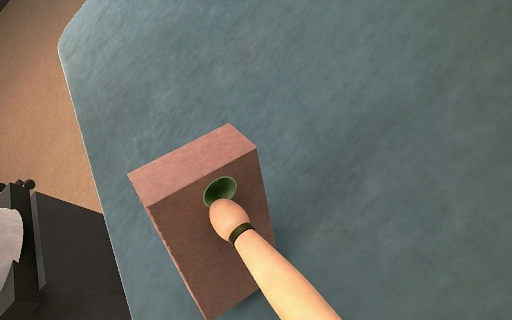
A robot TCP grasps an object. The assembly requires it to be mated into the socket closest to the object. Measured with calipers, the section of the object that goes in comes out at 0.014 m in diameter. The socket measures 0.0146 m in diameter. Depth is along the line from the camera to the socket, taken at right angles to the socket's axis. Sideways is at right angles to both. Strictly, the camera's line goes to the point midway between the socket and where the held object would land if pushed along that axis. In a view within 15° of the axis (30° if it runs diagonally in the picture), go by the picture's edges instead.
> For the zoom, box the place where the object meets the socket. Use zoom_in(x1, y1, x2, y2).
zoom_in(170, 160, 330, 320)
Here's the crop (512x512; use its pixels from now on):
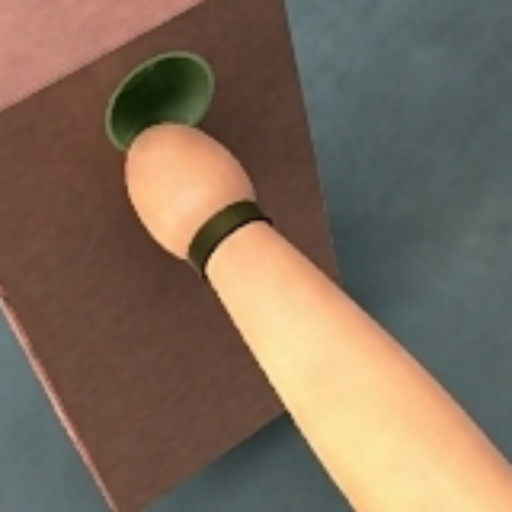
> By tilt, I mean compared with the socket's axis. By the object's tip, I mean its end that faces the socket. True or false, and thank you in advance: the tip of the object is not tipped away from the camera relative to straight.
True
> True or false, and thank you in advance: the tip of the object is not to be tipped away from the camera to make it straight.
False
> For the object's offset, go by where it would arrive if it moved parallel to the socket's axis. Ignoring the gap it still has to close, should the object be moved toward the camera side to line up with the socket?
Yes
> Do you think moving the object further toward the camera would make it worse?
No
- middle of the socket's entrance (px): (160, 104)
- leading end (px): (145, 137)
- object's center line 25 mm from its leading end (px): (258, 274)
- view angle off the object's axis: 58°
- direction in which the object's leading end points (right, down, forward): [-0.60, -0.59, 0.54]
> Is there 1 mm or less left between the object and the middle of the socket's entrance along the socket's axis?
yes
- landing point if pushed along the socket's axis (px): (143, 134)
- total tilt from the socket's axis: 10°
